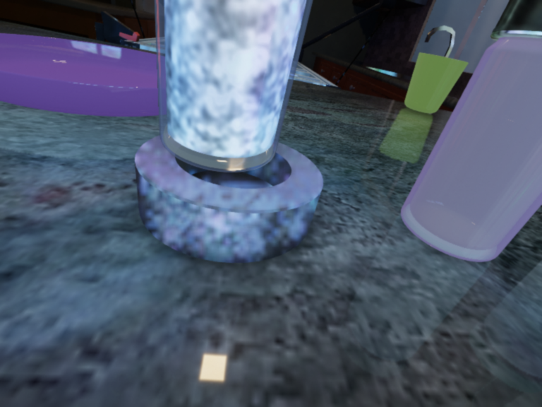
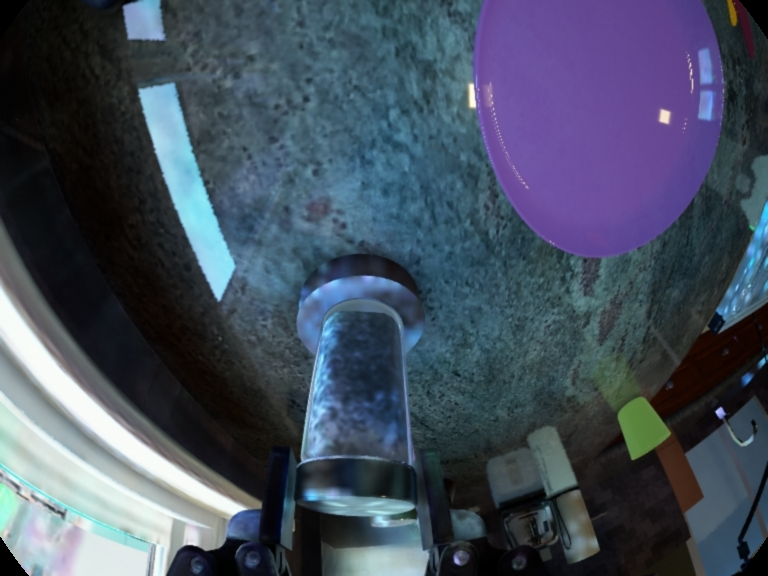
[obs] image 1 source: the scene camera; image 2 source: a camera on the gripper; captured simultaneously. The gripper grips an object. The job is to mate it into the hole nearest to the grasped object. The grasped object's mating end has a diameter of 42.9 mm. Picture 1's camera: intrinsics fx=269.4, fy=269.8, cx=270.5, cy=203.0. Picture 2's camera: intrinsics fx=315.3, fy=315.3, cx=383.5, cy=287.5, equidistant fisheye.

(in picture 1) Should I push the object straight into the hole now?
No. Tilt the object's back end 5 degrees away from the viewer, pivoting on its leading end. Move the object 6 mm to the right and 2 mm toward the viewer. Then guide it straight in.
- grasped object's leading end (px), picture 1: x=220, y=145
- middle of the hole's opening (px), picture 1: x=235, y=159
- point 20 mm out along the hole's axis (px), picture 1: x=242, y=107
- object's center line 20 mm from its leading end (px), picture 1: x=225, y=92
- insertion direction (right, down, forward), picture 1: [-0.19, 0.83, 0.52]
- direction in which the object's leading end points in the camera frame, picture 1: [-0.21, 0.78, 0.59]
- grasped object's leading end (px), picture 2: x=362, y=325
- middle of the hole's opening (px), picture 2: x=361, y=329
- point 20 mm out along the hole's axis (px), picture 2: x=363, y=357
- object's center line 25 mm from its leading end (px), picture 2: x=360, y=364
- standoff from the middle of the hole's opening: 4 mm
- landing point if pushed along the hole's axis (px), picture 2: x=361, y=320
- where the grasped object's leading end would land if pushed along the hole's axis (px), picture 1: x=219, y=155
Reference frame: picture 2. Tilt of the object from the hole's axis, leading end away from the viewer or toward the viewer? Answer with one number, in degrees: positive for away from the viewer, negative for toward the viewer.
-2
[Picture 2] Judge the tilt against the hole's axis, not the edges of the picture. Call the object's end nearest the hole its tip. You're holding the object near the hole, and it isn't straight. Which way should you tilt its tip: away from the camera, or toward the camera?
away
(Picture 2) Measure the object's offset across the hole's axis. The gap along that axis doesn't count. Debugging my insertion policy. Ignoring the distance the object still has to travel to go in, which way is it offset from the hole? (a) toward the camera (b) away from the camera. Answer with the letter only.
a
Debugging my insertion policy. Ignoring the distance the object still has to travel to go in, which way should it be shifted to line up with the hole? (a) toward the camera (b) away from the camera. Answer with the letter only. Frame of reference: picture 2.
b
